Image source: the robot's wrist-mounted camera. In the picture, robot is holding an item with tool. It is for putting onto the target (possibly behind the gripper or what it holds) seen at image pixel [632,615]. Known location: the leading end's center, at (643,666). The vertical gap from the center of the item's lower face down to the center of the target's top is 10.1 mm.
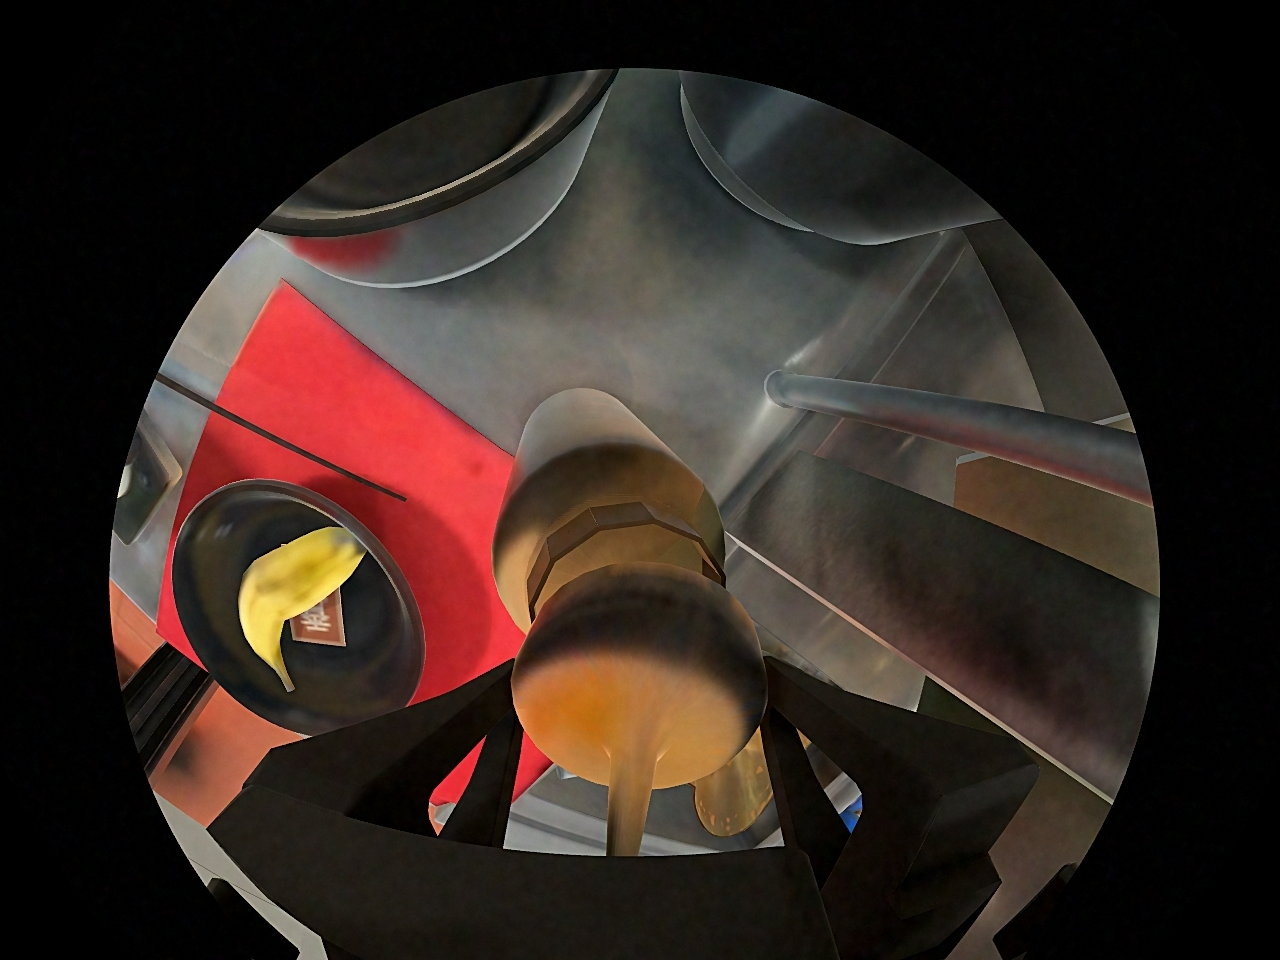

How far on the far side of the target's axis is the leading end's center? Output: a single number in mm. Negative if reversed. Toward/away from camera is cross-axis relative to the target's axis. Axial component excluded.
10
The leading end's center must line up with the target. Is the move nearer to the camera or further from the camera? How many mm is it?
10 mm nearer
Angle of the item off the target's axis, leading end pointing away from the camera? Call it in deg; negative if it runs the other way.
5
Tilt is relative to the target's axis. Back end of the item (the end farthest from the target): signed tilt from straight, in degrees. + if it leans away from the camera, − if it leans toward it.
-5°
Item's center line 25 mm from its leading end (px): (643,733)
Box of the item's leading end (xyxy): [527, 562, 759, 745]
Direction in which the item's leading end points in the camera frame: [0.01, -0.26, 0.97]
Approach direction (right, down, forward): [-0.25, -0.25, 0.94]
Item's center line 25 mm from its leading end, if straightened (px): (672,730)
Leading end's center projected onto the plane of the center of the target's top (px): (634,646)
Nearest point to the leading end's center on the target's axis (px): (642,634)
